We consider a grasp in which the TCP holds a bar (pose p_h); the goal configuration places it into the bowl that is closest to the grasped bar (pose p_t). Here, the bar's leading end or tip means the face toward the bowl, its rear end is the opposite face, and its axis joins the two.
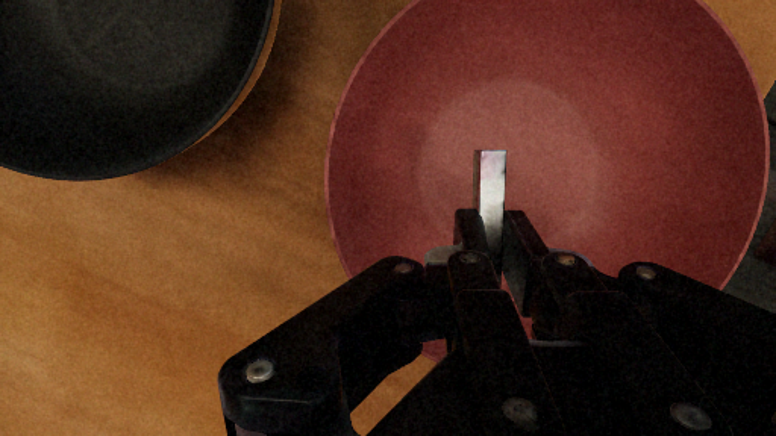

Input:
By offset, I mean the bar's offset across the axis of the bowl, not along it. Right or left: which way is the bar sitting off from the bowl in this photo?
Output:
left
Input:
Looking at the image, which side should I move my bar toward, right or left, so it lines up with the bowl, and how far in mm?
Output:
Right, 23.0 mm
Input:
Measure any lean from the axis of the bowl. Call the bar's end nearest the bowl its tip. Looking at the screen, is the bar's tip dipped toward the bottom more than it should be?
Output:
Yes
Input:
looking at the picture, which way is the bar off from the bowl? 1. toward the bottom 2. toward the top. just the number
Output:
1
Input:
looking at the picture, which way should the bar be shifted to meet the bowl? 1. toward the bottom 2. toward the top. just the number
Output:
2
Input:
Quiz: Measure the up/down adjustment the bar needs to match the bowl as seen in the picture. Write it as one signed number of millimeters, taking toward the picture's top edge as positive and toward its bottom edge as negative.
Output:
+13.9 mm
